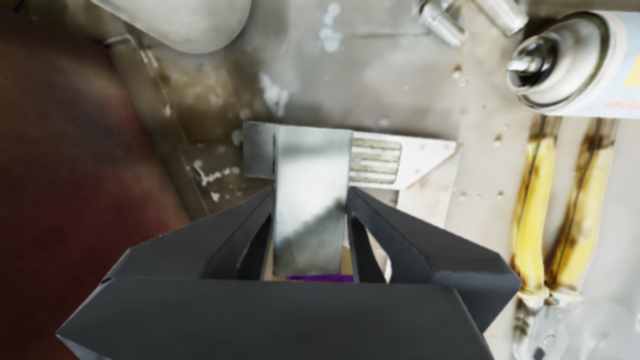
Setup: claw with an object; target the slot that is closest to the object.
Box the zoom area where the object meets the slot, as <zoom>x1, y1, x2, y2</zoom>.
<zoom>180, 120, 420, 360</zoom>
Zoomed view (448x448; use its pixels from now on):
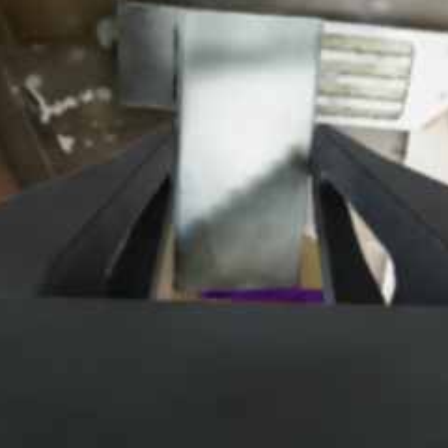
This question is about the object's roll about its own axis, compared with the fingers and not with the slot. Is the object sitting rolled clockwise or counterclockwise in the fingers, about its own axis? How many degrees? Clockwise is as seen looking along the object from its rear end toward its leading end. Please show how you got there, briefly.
Across its leading end, its midline runs from (173, 287) to (298, 284)
Square in the fingers, that would run from (173, 284) to (299, 287)
So it's rolled about 5° counterclockwise
Answer: Counterclockwise, 5°
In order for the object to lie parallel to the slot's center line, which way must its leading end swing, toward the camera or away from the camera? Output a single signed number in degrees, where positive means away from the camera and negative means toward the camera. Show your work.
Leading end at (237, 285)
50 mm back along its center line: (246, 125)
If it were straight, that would be at (245, 124)
The difference has a component of 0.6 px toward the camera
At about 0.86 px/mm, that's 0.6 / 0.86 = 0.7 mm
Its rear end leans asin(0.7 / 50) = 1° that way, so its leading end points away from the camera
Answer: -1
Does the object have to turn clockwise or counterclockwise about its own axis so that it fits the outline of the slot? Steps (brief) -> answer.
Across its leading end, its midline runs from (173, 287) to (298, 284)
Matched to the slot, that would run from (173, 282) to (299, 288)
So it's rolled about 6° counterclockwise
Answer: Clockwise
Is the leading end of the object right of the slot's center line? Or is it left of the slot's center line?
Left
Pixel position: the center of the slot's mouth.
(271, 294)
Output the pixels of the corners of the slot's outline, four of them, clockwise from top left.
(206, 285), (336, 290), (340, 303), (204, 298)
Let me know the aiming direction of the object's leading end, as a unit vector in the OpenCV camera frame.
[-0.06, 0.97, 0.22]
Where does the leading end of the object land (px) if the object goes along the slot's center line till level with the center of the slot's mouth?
(237, 286)
